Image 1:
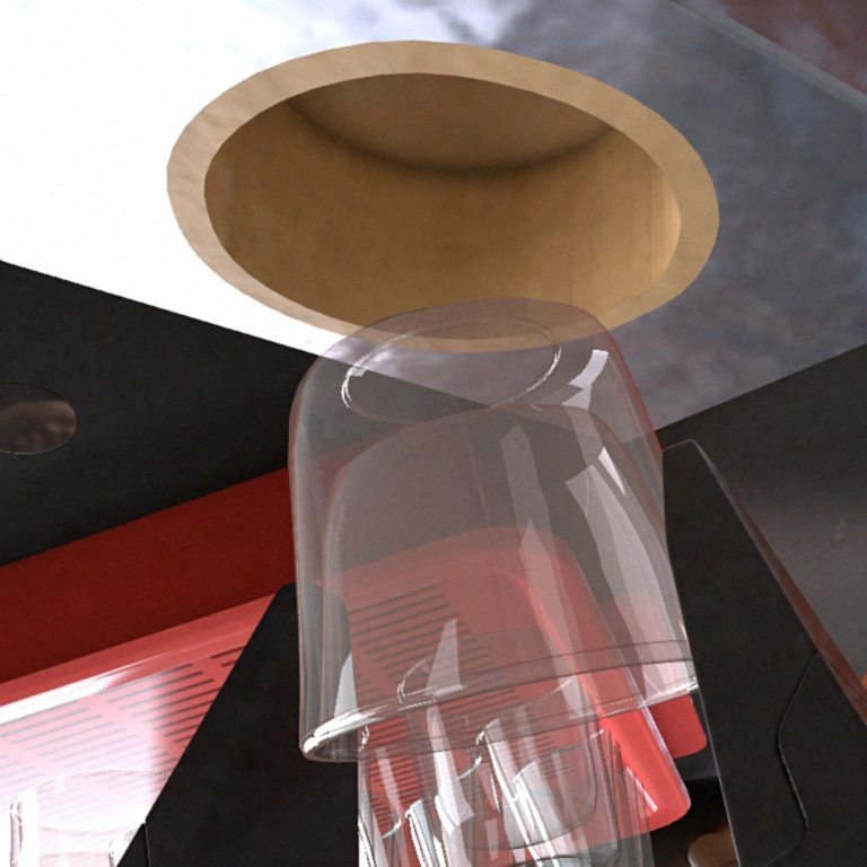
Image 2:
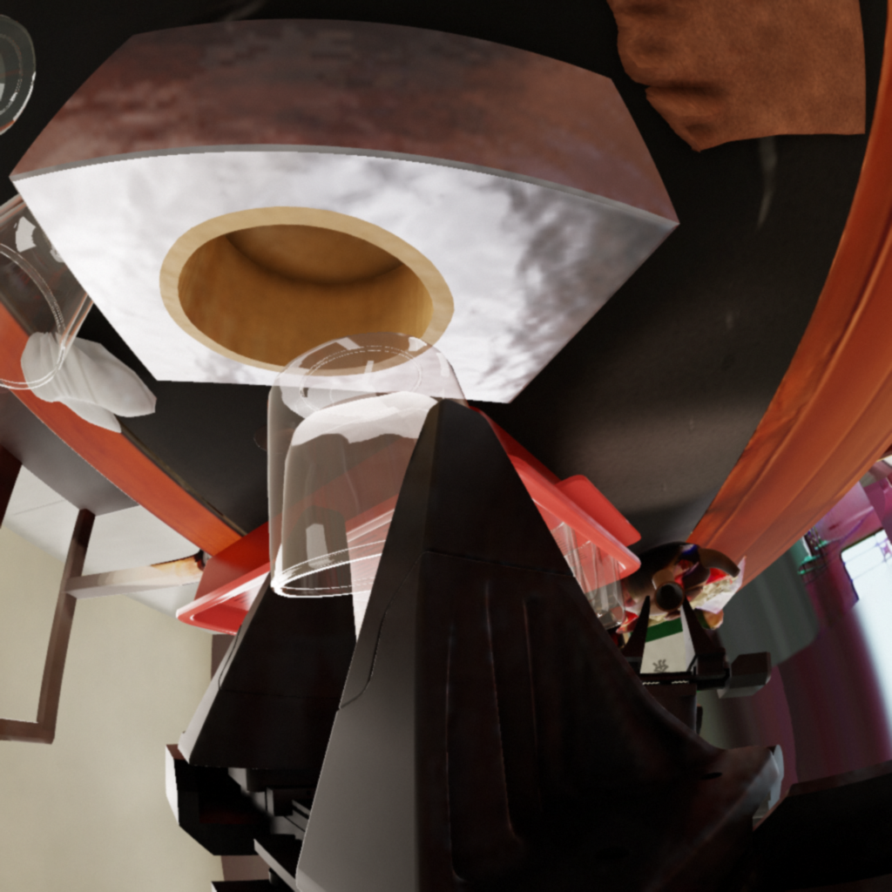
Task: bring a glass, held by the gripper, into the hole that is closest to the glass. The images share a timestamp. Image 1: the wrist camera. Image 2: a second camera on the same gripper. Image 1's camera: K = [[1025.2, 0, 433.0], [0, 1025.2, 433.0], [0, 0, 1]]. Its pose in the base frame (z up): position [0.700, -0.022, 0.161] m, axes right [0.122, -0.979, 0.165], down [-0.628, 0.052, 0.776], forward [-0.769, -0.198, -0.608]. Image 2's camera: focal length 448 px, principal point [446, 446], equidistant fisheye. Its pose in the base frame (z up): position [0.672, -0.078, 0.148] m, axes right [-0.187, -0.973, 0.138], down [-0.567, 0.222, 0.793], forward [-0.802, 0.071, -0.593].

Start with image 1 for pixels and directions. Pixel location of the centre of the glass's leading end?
[455, 370]
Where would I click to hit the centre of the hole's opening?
[440, 235]
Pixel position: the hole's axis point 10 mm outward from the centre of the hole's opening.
[434, 310]
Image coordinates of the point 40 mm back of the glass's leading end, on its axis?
[511, 655]
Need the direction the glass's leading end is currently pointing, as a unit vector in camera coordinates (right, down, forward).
[-0.17, -0.91, 0.38]
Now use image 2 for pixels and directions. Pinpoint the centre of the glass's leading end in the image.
[363, 382]
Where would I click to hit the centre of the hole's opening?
[302, 313]
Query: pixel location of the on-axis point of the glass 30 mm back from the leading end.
[383, 496]
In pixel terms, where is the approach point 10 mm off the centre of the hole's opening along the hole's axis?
[295, 355]
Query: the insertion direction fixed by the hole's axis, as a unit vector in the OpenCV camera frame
[0.00, -0.96, 0.28]
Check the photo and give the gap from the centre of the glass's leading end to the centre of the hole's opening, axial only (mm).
5.9 mm
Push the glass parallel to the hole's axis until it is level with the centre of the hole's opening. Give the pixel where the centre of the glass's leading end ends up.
[365, 360]
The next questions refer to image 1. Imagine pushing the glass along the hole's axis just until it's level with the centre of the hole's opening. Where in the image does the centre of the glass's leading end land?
[457, 331]
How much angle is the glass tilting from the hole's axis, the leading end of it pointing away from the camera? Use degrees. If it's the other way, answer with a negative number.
+2
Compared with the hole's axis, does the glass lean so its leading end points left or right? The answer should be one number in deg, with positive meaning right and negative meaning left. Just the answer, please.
-14
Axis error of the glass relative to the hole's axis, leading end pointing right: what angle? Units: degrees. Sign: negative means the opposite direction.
-14
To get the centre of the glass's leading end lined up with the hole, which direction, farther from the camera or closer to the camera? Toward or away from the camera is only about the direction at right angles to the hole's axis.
Closer
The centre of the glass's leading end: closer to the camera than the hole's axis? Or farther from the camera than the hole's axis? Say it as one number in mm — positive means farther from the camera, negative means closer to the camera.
+24.9
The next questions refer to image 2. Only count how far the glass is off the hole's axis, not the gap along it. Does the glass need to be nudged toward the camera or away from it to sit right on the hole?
Toward it
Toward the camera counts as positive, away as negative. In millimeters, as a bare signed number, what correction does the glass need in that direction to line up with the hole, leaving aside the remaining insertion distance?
19.5
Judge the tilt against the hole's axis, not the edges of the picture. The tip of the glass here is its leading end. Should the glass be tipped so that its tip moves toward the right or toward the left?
Its tip should move toward the right.
